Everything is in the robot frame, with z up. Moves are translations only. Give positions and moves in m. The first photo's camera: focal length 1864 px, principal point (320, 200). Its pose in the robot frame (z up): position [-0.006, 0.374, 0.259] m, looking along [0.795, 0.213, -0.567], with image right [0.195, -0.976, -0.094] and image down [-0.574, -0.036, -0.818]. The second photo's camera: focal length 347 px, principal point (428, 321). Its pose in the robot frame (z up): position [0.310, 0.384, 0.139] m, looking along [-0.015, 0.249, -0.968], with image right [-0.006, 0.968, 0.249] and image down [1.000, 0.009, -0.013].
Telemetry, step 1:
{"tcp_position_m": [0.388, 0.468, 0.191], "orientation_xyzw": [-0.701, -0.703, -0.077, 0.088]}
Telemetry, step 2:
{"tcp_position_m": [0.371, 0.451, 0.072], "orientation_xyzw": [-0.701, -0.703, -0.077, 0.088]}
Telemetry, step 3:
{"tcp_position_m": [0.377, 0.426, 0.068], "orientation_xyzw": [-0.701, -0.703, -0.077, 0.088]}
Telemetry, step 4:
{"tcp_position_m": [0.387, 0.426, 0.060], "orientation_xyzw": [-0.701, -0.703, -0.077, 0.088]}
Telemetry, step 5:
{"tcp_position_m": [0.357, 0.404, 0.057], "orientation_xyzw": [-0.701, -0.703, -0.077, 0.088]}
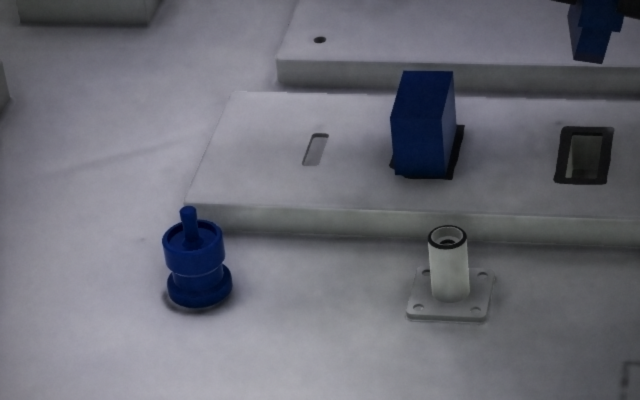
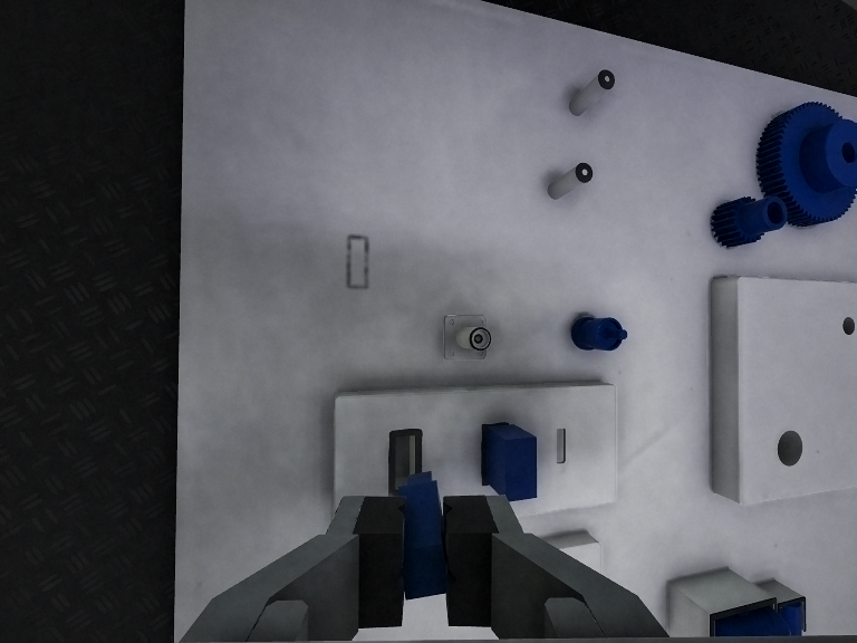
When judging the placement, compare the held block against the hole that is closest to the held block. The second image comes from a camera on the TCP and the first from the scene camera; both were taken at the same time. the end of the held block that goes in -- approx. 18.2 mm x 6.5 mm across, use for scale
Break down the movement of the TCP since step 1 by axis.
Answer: [-0.031, -0.064, -0.134]
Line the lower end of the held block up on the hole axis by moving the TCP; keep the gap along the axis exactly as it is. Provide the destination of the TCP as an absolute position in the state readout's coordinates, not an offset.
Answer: [0.357, 0.404, 0.057]
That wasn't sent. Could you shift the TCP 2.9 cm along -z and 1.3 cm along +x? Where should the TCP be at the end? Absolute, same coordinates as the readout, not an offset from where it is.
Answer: [0.370, 0.404, 0.028]
